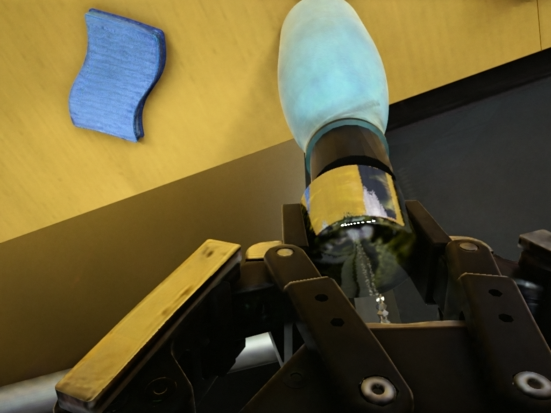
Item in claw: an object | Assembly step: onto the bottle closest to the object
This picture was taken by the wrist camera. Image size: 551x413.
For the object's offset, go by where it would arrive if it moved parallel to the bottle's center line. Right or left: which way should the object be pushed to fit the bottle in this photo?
It should be pushed to the right.
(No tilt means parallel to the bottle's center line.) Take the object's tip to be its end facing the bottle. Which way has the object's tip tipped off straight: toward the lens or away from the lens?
Toward the lens, by 7°.
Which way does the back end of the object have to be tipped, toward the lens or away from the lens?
Toward the lens
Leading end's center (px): (350, 205)
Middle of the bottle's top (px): (354, 193)
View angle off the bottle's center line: 33°
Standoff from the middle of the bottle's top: 8 mm
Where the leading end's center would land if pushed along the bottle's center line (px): (348, 194)
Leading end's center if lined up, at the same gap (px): (356, 204)
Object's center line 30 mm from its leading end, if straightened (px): (360, 256)
